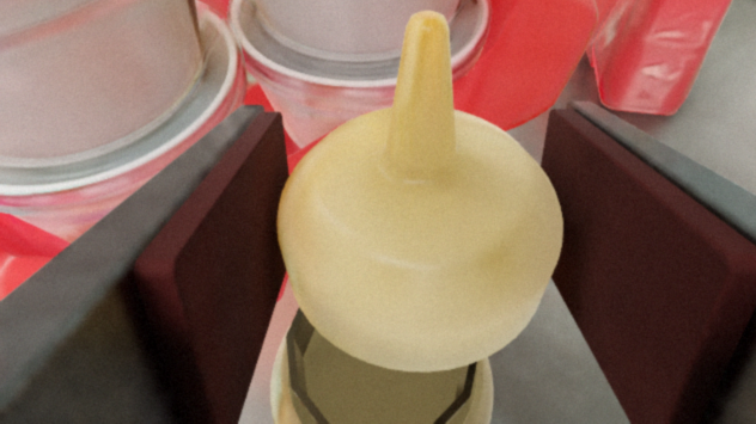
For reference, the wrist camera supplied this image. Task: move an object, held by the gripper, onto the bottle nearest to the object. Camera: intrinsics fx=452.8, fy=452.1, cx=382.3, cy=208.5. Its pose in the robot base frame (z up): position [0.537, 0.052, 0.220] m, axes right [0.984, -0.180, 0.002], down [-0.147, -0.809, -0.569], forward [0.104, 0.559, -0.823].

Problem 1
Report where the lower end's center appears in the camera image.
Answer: [415, 253]
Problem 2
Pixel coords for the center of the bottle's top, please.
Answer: [382, 340]
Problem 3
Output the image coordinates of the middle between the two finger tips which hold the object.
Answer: [413, 178]
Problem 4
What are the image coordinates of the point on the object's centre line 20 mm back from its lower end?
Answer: [419, 166]
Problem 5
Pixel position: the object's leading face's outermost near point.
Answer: [408, 376]
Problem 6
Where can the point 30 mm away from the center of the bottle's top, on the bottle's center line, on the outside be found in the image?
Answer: [382, 267]
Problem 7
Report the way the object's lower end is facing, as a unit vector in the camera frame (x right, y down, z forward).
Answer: [0.02, 0.67, 0.74]
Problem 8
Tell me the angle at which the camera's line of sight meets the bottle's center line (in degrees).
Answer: 18.4
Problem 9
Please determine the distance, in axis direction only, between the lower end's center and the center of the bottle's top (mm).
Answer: 17
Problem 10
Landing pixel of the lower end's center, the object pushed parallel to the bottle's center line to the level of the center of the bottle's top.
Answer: [410, 294]
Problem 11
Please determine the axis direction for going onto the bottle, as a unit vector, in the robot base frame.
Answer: [0.00, 0.00, -1.00]
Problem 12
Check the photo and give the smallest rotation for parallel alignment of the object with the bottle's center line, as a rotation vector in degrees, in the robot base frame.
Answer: [8, 0, 0]
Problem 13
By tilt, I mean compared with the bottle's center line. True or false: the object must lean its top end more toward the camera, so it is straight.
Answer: True
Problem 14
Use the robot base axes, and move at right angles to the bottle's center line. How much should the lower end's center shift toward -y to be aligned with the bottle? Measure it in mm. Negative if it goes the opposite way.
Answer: 8
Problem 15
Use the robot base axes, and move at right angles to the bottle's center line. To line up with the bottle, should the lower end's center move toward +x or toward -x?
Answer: -x
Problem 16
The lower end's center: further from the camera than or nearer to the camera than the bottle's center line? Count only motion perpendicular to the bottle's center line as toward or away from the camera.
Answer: further
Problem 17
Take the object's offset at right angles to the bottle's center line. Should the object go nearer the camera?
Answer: Yes
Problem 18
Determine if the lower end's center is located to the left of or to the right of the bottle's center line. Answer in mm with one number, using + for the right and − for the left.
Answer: 5
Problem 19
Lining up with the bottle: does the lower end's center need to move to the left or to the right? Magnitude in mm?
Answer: 5 mm left
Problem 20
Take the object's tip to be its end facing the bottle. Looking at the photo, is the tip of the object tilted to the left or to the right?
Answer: To the right.
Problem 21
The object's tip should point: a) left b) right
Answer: a
